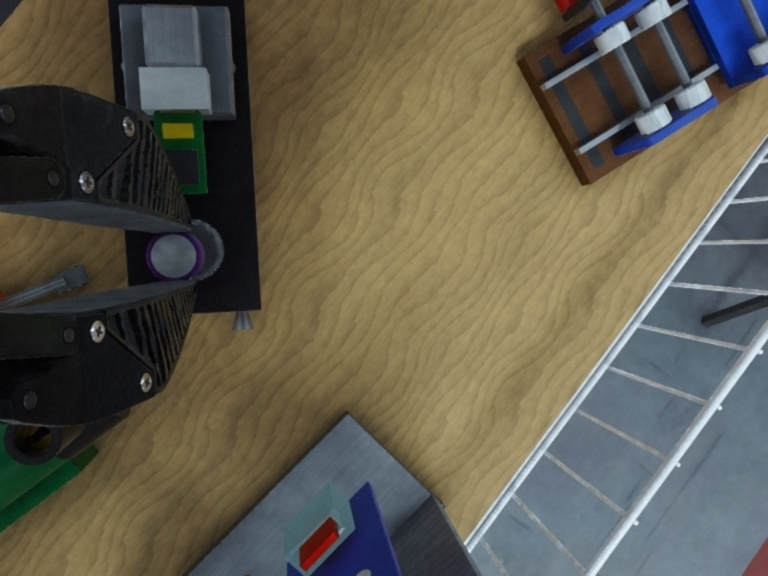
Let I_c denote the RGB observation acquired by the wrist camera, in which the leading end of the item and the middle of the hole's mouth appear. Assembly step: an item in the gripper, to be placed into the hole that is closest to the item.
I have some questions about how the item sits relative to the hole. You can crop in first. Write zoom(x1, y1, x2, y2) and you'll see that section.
zoom(130, 210, 240, 320)
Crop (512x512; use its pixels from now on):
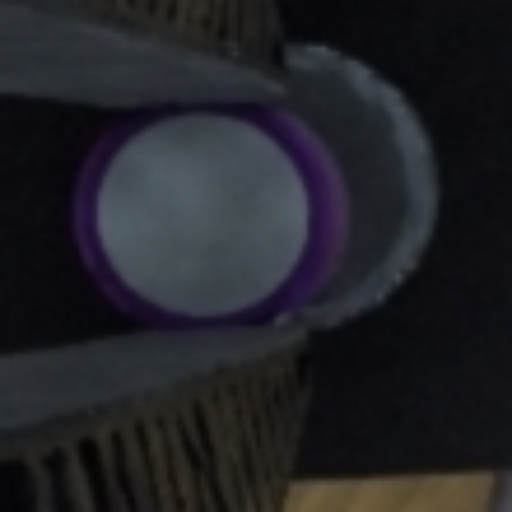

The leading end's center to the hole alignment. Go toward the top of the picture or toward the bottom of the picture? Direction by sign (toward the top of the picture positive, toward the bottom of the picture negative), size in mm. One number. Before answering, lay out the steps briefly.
Leading end at (228, 215), hole at (279, 188)
Gap along the axis ≈ 6.8 mm
Pushed straight in, it lands at (244, 213)
Its miss has a component of 25.3 px toward the bottom of the picture
Scale that way ≈ 12.74 px/mm
Offset = 25.3 / 12.74 = 2.0 mm
Answer: +2.0

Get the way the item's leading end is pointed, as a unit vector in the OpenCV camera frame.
[-0.16, -0.05, 0.99]

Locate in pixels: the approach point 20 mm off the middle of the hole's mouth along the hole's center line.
(232, 190)

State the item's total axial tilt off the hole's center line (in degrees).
1°
